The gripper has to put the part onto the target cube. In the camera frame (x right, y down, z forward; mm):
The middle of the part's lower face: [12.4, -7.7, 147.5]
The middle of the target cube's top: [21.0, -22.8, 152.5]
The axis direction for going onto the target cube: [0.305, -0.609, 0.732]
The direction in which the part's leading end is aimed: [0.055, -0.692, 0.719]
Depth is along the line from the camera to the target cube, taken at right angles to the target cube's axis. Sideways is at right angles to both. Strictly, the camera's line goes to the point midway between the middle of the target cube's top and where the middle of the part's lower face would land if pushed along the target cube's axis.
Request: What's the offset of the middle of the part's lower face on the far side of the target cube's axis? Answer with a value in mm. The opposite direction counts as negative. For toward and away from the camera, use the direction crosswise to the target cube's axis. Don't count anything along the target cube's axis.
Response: 9.2

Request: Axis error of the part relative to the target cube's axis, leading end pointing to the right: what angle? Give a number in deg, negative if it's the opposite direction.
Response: -15

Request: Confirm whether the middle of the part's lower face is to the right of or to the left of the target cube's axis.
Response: left

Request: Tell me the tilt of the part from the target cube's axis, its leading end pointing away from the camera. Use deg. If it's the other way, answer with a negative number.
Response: 0
